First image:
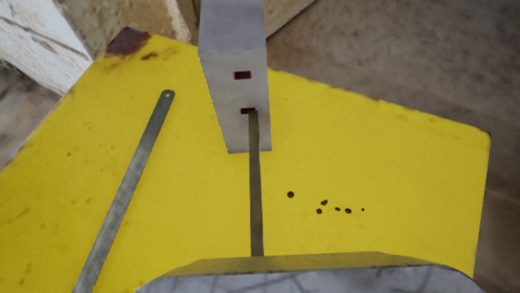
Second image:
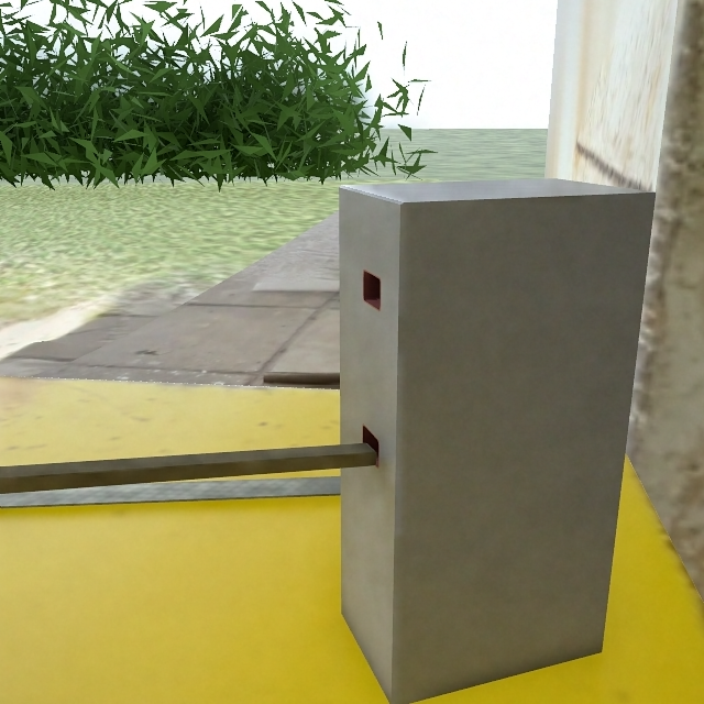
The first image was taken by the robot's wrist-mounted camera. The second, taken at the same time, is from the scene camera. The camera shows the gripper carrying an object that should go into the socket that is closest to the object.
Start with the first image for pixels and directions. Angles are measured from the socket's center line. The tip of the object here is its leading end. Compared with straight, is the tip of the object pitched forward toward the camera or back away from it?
The tip is pitched back away from the camera.

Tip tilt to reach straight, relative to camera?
5° toward the camera.

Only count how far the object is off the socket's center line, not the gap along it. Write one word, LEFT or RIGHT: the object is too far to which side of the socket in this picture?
RIGHT

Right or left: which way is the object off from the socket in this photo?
It's off to the right.
